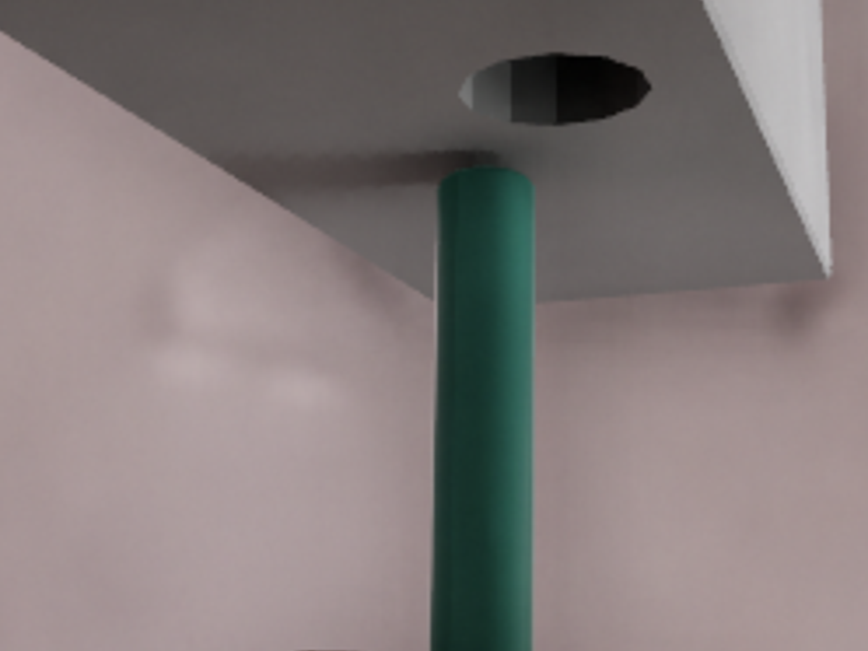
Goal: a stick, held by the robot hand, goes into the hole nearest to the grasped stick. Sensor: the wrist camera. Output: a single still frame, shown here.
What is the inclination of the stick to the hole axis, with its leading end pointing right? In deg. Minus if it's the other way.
1

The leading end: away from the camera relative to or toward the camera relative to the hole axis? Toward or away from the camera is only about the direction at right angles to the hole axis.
Away

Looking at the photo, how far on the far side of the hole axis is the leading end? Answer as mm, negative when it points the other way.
9.4

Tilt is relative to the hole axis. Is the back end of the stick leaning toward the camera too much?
Yes

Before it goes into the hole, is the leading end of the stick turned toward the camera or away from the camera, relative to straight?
away
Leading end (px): [486, 181]
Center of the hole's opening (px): [554, 91]
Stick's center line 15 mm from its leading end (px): [482, 468]
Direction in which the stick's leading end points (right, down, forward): [0.02, -0.98, 0.22]
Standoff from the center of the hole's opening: 1.1 mm
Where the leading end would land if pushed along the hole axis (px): [486, 161]
